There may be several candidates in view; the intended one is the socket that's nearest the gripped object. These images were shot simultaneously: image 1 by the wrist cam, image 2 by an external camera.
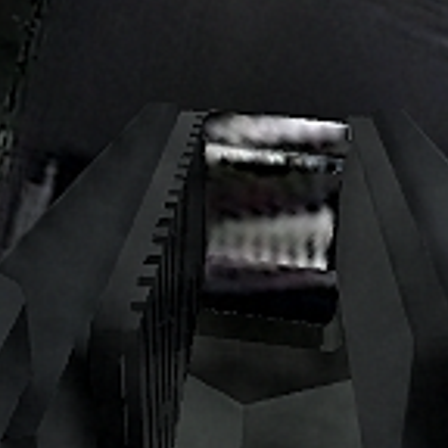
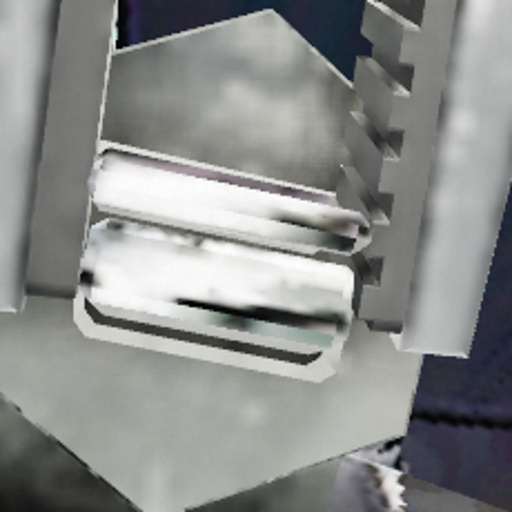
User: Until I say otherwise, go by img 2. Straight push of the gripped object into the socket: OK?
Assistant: Not yet. Tilt the gripped object's back end 6° toward the bottom of the picture, pivoting on its leading end. Then guide it straight in.
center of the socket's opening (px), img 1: x=262, y=310
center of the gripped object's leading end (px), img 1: x=265, y=297
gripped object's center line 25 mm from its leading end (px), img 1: x=281, y=137
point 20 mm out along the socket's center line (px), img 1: x=273, y=182
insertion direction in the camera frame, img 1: [-0.06, 0.73, 0.68]
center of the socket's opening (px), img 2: x=212, y=263
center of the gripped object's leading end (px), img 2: x=211, y=259
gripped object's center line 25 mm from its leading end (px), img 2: x=218, y=230
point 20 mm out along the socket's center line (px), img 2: x=217, y=272
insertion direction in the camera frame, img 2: [-0.27, -0.01, 0.96]
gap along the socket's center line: 2.5 mm
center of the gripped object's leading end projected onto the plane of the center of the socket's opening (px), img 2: x=210, y=258
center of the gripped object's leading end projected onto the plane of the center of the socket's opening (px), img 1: x=263, y=311

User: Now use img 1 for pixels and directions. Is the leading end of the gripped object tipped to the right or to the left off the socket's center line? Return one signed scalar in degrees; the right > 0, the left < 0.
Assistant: -1

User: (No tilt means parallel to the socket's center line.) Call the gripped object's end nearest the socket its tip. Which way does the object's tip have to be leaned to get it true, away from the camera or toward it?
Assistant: Toward

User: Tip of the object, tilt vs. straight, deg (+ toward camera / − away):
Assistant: -6°
